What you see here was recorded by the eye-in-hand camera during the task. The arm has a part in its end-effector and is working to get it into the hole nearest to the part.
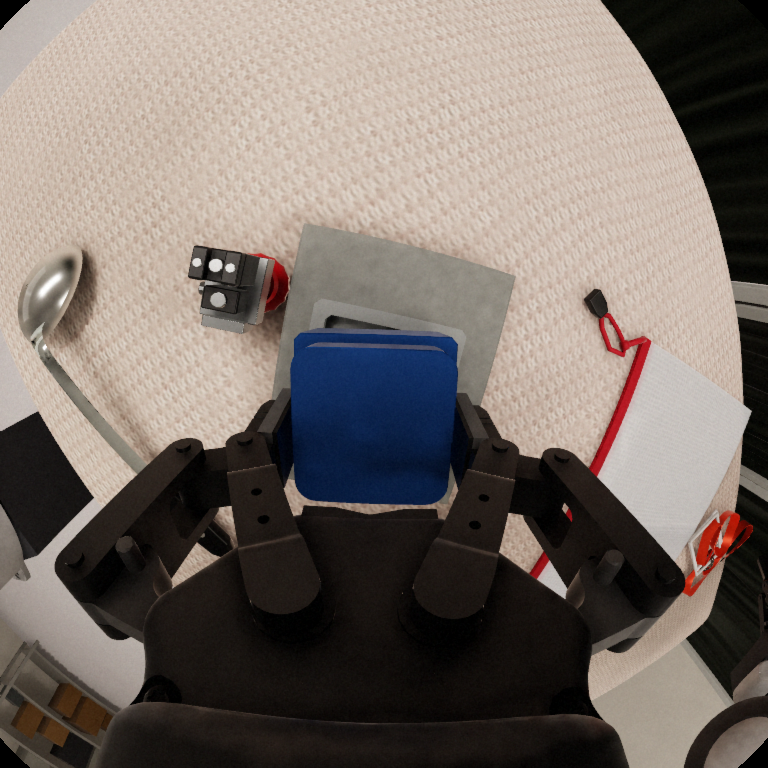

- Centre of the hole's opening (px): (375, 391)
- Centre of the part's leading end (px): (375, 395)
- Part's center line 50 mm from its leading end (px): (372, 429)
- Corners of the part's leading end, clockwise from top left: (313, 327), (442, 331), (433, 457), (314, 453)
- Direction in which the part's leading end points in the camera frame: [0.00, -0.20, 0.98]
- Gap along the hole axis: 7.3 mm
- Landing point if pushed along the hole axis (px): (374, 390)
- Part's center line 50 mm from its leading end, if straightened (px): (382, 439)

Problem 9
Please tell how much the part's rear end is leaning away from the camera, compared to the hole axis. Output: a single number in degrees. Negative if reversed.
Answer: -5

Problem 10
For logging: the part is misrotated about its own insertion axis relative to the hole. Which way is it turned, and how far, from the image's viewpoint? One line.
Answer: counterclockwise 11 degrees

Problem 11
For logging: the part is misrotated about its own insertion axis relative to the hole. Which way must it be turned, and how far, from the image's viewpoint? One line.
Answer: clockwise 11 degrees

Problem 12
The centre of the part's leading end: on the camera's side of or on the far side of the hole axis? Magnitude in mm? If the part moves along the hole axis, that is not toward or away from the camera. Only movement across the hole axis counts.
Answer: Camera's side, 0.4 mm

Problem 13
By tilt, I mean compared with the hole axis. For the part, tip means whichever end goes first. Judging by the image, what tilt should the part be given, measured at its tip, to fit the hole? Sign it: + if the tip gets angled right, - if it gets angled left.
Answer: -3°

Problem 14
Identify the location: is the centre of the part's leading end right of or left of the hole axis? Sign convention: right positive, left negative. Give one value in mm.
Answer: -0.4
